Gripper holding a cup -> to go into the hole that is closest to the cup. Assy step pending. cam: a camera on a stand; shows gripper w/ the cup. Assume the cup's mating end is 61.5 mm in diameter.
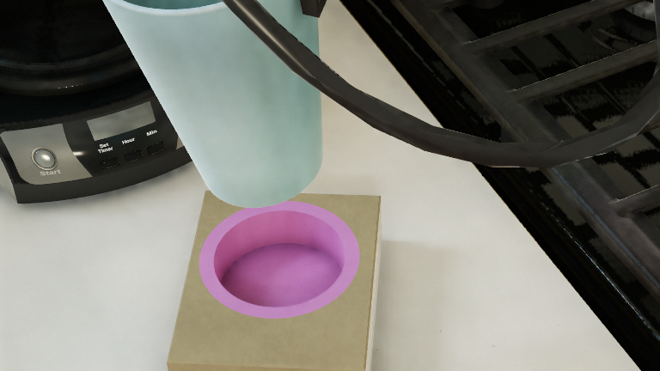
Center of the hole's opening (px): [279, 257]
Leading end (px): [263, 164]
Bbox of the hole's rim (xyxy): [213, 210, 344, 306]
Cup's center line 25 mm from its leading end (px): [252, 125]
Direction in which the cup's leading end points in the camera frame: [0.15, 0.67, 0.73]
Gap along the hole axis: 82.5 mm
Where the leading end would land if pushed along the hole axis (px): [276, 285]
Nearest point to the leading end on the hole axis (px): [266, 135]
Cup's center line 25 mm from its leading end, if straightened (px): [259, 122]
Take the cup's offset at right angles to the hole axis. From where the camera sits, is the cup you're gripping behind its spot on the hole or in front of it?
In front
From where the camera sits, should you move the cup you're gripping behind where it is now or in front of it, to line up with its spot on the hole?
Behind
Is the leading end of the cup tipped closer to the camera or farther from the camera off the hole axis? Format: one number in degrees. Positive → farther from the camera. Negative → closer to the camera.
3
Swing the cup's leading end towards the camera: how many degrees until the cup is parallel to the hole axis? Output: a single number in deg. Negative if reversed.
3
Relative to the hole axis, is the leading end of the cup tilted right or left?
Right
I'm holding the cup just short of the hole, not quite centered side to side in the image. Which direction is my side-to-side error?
Leftward.
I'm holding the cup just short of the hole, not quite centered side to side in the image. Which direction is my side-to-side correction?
Rightward.
